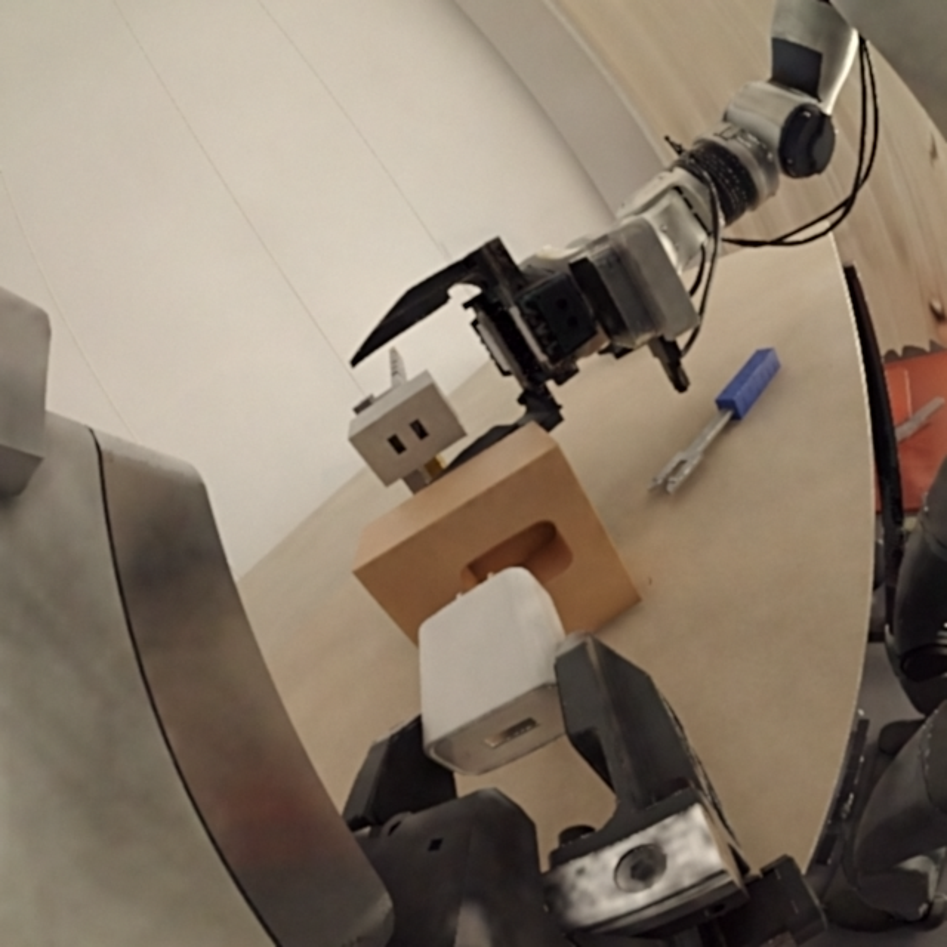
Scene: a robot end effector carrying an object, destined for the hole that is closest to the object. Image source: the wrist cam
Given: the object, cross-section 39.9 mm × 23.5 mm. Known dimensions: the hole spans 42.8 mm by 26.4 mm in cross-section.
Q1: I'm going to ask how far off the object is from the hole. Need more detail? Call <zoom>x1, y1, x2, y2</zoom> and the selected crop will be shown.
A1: <zoom>260, 400, 620, 760</zoom>
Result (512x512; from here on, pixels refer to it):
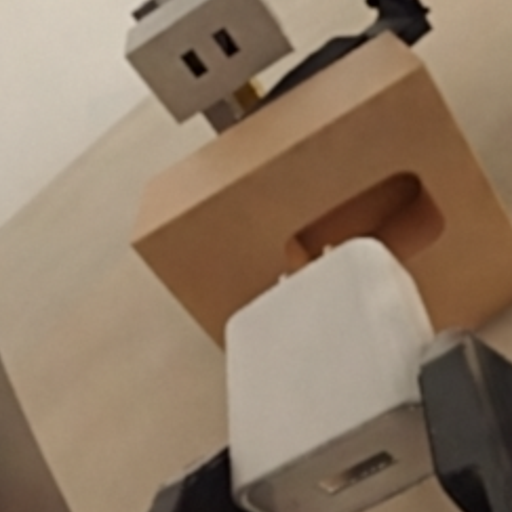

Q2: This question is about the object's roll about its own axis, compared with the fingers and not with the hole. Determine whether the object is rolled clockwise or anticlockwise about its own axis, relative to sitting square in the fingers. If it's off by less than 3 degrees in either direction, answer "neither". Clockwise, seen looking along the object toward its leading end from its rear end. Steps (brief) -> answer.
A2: Across its leading end, its midline runs from x=287, y=281 to x=335, y=249
Square in the fingers, that would run from x=285, y=280 to x=336, y=251
So it's rolled about 4° anticlockwise
So: Anticlockwise

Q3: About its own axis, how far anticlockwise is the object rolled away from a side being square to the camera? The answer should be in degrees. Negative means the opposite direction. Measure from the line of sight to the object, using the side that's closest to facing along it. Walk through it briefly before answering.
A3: Across its leading end, its midline runs from x=287, y=281 to x=335, y=249
Square to the camera, that would run from x=281, y=271 to x=340, y=260
So it's rolled about 27° anticlockwise
So: 27

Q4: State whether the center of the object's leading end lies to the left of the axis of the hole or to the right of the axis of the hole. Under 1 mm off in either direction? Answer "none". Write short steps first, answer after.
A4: Leading end at x=311, y=265, hole at x=366, y=237
Gap along the axis ≈ 23.0 mm
Pushed straight in, it lands at x=301, y=221
Its miss has a component of 57.3 px to the left
Scale that way ≈ 3.73 px/mm
Offset = 57.3 / 3.73 = 15.4 mm
So: Left

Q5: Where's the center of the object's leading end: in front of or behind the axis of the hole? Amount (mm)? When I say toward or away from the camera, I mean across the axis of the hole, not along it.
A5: In front, 10.8 mm

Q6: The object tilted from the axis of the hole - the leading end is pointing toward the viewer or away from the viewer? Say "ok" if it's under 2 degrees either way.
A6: Toward

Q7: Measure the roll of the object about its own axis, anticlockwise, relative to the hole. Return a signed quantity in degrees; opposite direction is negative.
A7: 5

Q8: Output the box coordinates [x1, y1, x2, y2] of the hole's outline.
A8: [273, 160, 454, 308]

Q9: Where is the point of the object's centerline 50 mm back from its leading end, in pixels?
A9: x=344, y=429

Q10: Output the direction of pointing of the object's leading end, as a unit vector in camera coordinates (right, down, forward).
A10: [-0.11, -0.39, 0.91]

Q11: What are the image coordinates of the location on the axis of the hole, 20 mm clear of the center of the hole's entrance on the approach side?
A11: x=381, y=276

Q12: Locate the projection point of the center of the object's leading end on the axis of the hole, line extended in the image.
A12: x=383, y=282
